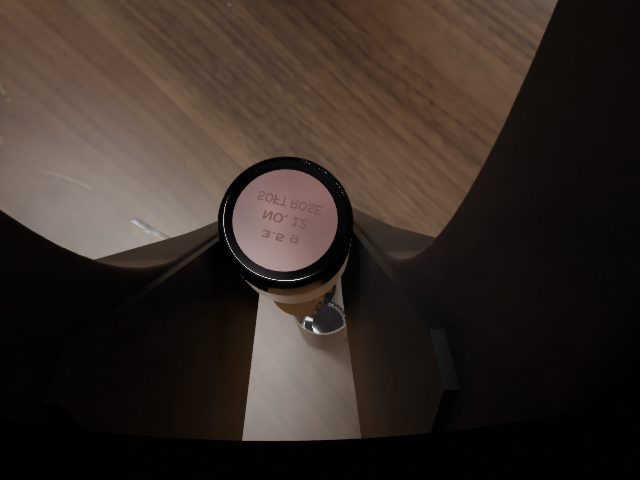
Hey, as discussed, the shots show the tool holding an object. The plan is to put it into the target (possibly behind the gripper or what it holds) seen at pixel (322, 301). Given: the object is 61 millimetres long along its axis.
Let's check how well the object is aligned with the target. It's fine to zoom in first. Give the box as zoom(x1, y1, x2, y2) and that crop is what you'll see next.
zoom(220, 190, 400, 370)
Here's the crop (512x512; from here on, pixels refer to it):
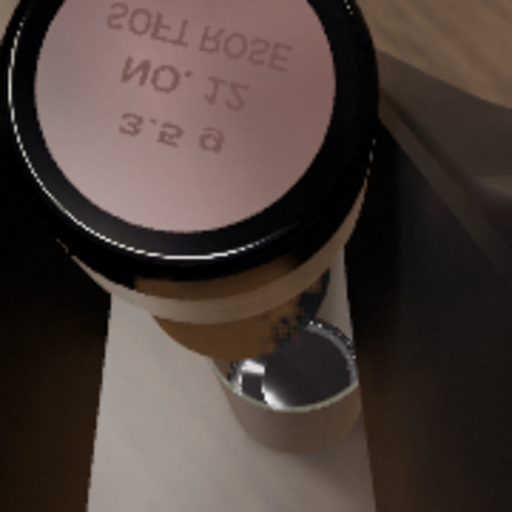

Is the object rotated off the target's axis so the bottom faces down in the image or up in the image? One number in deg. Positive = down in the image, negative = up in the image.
-2.7

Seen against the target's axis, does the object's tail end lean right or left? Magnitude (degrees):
0.4 degrees right

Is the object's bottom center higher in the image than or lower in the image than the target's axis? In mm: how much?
0 mm
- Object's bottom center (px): [234, 264]
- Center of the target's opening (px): [292, 316]
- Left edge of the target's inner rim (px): [201, 316]
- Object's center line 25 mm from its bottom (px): [220, 212]
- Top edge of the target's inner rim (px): [291, 227]
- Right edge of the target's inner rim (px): [382, 315]
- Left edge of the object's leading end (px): [138, 264]
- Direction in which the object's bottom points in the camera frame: [0.01, 0.21, 0.98]
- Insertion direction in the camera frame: [0.02, 0.26, 0.97]
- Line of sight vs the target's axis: 9.1 degrees

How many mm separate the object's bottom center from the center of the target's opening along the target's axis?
Unclear when looking along the axis: probably 26 to 44 mm. A side view would help.
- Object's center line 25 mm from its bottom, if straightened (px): [218, 195]
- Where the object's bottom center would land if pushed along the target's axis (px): [247, 319]
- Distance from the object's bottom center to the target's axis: 4 mm
